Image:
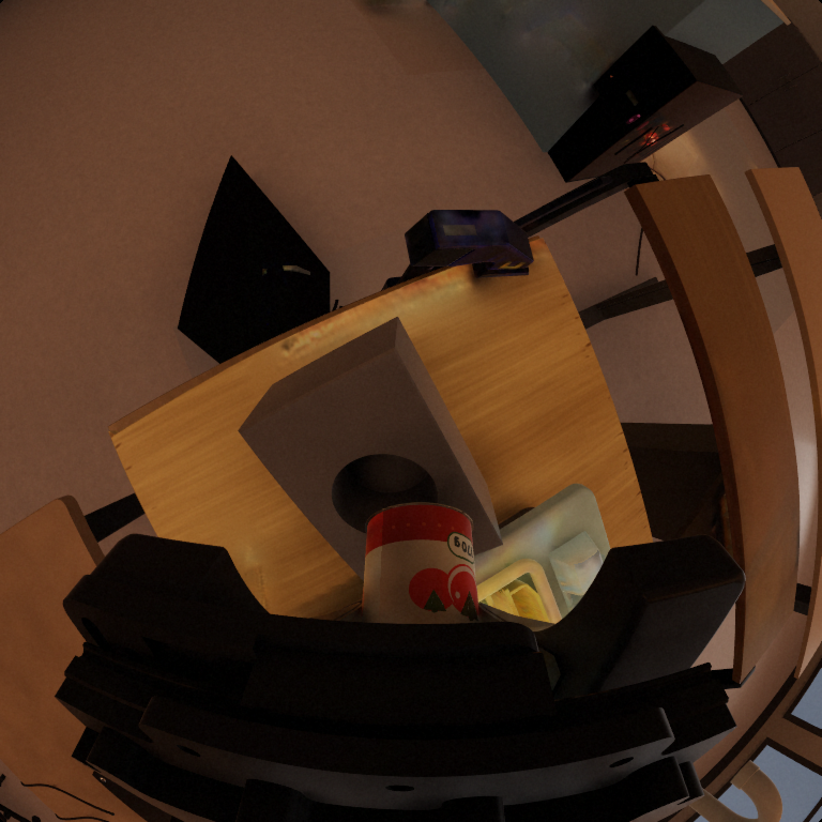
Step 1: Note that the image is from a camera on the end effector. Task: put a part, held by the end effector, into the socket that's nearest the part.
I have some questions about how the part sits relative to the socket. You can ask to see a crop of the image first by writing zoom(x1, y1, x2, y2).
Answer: zoom(230, 370, 570, 710)
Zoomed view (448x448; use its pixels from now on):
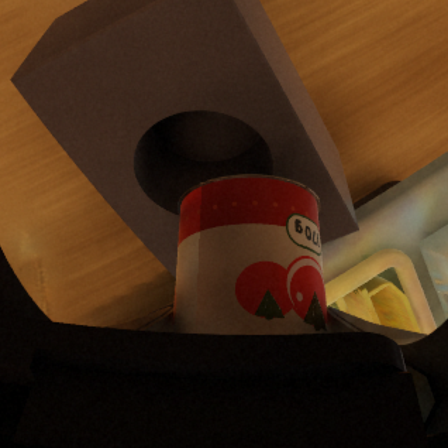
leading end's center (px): [248, 210]
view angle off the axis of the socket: 39°
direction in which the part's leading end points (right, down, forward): [0.00, -0.72, 0.70]
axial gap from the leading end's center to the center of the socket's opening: 14 mm
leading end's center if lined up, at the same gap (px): [201, 196]
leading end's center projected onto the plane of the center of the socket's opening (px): [247, 182]

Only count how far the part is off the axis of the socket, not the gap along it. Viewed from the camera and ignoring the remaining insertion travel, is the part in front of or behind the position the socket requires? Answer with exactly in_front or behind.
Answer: behind

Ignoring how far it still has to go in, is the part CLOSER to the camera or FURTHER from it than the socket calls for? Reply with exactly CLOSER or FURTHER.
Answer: FURTHER

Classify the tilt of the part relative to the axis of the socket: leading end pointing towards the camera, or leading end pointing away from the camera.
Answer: towards

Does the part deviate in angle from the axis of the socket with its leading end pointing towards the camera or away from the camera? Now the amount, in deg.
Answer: towards, 19°
